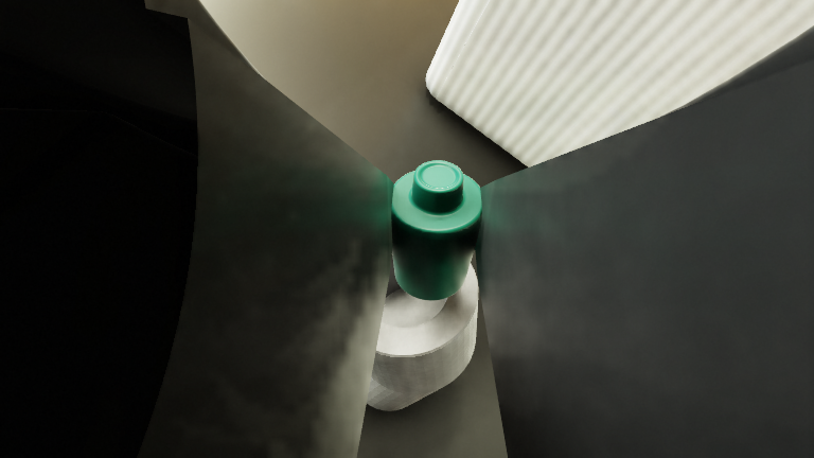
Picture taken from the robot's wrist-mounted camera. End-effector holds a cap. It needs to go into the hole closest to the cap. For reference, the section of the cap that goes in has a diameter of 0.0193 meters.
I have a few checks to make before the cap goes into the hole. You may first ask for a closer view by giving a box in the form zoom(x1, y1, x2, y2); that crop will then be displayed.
zoom(310, 130, 600, 420)
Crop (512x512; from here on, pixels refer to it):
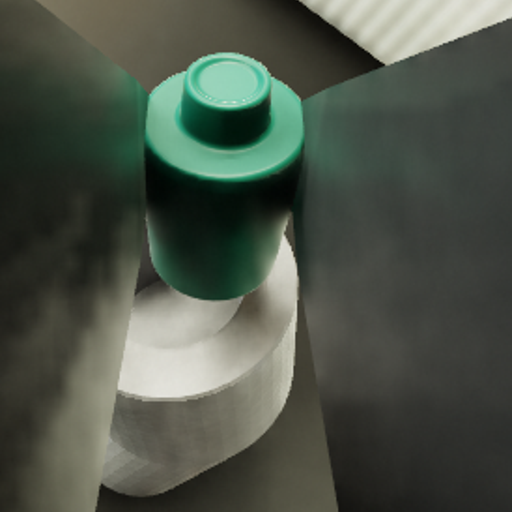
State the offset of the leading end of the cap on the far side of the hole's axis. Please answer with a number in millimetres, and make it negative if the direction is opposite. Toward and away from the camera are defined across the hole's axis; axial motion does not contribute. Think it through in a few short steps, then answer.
Leading end at [213, 250], hole at [170, 277]
Gap along the axis ≈ 7.5 mm
Pushed straight in, it lands at [216, 278]
Its miss has a component of 7.8 px towards the camera
Scale that way ≈ 6.1 px/mm
Offset = 7.8 / 6.1 = 1.3 mm
So: -1.3
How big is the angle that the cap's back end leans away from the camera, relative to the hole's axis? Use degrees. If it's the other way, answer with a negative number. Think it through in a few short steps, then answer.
Leading end at [213, 250]
20 mm back along its center line: [220, 143]
If it were straight, that would be at [202, 155]
The difference has a component of 11.1 px away from the camera
At about 6.69 px/mm, that's 11.1 / 6.69 = 1.7 mm
Its back end leans asin(1.7 / 20) = 5° that way, so its leading end points towards the camera
So: +5
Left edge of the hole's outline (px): [94, 289]
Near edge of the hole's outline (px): [179, 347]
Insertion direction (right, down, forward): [0.10, 0.62, 0.78]
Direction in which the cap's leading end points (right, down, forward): [0.00, 0.69, 0.72]
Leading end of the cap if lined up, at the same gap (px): [164, 249]
